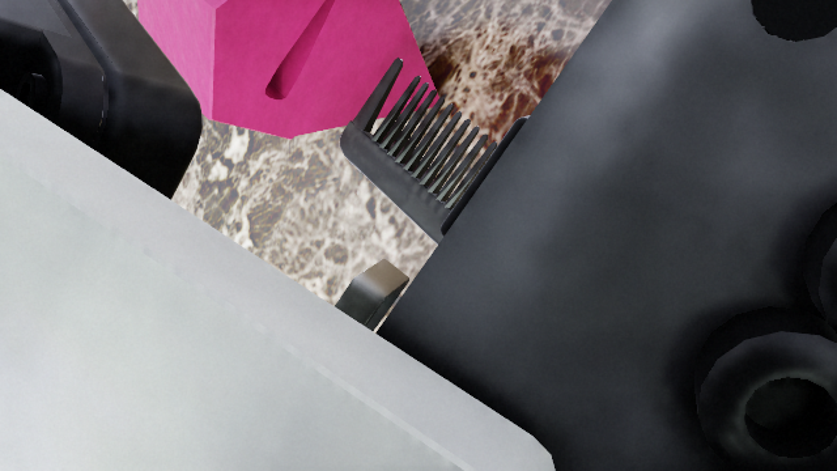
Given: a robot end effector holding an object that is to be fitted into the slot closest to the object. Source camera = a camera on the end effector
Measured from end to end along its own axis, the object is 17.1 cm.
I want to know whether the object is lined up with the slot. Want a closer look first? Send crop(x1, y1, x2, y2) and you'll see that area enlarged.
crop(210, 0, 490, 280)
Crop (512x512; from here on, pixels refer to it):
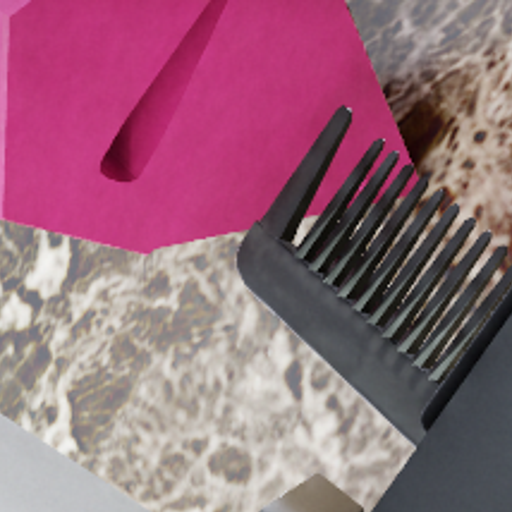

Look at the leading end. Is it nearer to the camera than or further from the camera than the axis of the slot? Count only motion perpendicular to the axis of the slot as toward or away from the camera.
Further

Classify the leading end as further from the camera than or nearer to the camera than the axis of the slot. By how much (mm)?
Further, 4.5 mm

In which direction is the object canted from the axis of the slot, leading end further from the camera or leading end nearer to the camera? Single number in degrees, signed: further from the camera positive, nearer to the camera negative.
-1
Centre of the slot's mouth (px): [169, 85]
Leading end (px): [287, 187]
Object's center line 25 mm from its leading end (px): [422, 304]
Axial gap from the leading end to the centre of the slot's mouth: 21.0 mm
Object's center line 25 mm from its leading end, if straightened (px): [422, 302]
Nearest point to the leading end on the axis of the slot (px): [271, 172]
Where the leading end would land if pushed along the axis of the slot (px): [186, 101]
